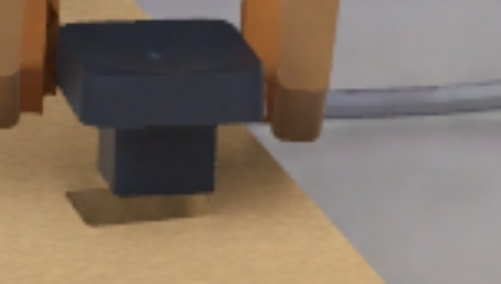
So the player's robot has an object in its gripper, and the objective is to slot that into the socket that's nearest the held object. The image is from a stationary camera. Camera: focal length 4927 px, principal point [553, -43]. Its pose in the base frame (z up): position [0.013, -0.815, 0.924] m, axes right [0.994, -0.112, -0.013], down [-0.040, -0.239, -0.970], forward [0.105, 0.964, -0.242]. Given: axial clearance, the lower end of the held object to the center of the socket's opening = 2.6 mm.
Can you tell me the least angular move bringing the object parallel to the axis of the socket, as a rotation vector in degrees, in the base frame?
[-2, -4, 0]
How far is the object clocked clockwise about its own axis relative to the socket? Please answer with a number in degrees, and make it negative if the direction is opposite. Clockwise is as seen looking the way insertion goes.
1
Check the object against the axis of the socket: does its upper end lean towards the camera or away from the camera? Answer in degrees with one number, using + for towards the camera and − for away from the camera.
2
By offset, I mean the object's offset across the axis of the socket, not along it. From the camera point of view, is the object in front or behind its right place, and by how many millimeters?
In front, 1.9 mm
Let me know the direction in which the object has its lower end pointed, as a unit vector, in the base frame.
[-0.06, 0.03, -1.00]
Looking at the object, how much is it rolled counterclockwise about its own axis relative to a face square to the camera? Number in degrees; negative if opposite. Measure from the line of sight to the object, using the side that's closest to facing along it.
12
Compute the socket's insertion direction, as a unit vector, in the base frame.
[0.00, 0.00, -1.00]
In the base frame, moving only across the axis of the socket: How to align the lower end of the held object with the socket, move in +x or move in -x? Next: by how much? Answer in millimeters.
-x, 1.4 mm
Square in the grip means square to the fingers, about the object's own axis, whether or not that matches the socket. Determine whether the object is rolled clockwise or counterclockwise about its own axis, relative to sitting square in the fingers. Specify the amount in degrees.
counterclockwise, 12 degrees
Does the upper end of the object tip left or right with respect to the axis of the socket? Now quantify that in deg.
right, 4 degrees
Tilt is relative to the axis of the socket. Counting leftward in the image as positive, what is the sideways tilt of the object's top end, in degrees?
-4°
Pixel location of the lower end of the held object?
[155, 179]
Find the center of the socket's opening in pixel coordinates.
[138, 203]
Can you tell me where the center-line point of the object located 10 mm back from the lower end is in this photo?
[159, 64]
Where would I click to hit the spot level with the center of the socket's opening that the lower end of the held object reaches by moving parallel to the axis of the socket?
[156, 209]
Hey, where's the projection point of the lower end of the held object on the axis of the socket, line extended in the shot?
[137, 173]
